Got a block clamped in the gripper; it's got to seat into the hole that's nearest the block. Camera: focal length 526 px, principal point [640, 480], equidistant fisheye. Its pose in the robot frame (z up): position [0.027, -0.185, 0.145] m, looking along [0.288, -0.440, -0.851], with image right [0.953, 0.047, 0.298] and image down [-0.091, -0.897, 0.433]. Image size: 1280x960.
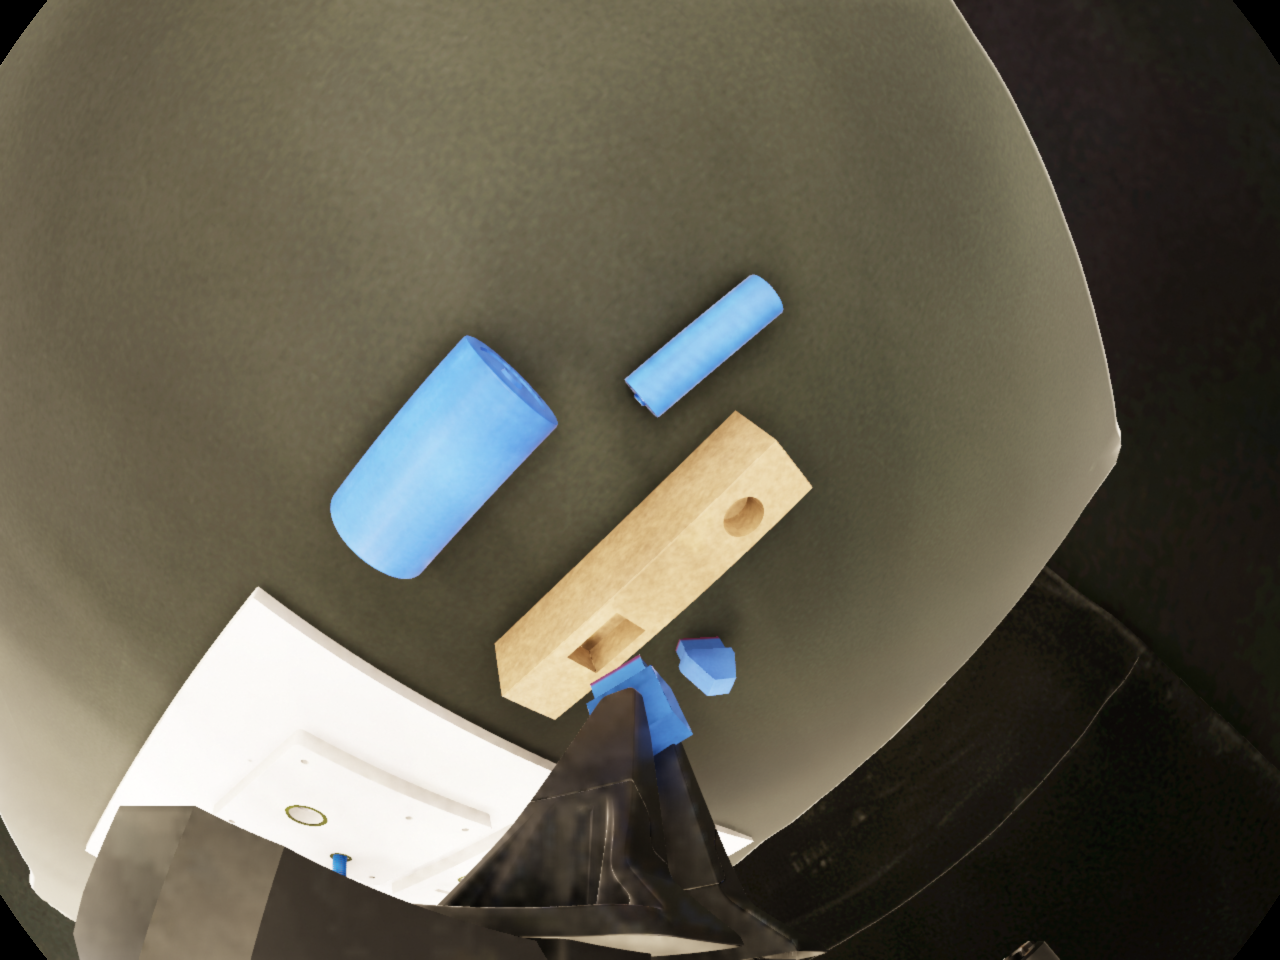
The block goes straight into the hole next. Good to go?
Not yet. Tilt the block's rear end 5° away from the camera, pivoting on its leading end. Turn it 14° counterclockwise, as seen from its rear end. Shift the block 0.7 mm left and 2.0 mm away from the camera. Then slide it straight in.
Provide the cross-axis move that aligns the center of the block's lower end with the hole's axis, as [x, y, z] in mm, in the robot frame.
[-0.1, -2.2, 0.0]
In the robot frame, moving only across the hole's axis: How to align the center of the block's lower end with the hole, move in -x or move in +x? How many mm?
0.1 mm -x
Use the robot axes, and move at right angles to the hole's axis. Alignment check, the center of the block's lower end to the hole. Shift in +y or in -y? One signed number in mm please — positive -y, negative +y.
2.2
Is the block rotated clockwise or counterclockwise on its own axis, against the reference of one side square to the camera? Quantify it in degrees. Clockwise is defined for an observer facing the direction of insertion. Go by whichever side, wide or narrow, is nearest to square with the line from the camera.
15° counterclockwise
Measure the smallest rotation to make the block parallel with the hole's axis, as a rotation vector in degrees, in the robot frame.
[5, 1, 0]
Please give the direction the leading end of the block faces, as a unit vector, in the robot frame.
[0.02, -0.08, -1.00]
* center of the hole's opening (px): [606, 644]
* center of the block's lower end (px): [621, 677]
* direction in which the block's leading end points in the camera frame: [-0.28, -0.36, 0.89]
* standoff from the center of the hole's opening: 16.8 mm
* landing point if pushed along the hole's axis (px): [606, 639]
